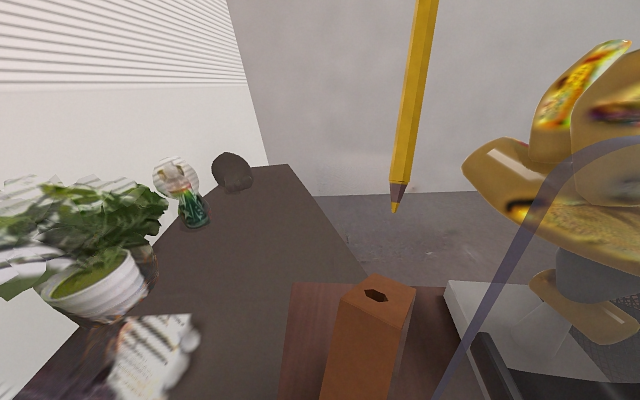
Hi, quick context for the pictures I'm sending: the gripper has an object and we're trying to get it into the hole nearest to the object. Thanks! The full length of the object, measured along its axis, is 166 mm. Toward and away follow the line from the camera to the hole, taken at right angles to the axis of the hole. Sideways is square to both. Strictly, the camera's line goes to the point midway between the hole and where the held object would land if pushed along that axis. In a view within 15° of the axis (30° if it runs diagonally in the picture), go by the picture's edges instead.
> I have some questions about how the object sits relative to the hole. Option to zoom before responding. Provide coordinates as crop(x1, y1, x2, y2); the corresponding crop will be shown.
crop(280, 140, 500, 360)
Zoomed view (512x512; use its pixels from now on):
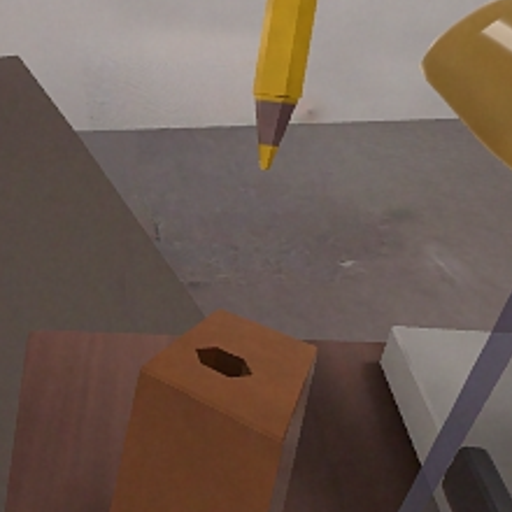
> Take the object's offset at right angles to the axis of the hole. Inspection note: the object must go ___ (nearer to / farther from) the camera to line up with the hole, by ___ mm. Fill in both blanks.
Nearer to, 3.3 mm
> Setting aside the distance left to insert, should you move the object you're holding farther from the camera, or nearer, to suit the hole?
Nearer
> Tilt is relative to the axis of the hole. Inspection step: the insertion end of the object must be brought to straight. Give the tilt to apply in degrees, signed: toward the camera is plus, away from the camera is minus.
6°
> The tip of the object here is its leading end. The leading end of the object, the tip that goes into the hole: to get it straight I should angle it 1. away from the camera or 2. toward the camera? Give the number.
2
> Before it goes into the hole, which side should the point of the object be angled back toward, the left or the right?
It should be angled back toward the left.
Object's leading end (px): [264, 169]
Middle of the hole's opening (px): [223, 361]
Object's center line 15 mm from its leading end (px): [279, 77]
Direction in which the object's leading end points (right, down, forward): [-0.12, 0.99, 0.10]
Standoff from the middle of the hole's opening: 31.1 mm
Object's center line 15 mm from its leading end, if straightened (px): [284, 79]
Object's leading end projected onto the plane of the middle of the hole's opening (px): [224, 353]
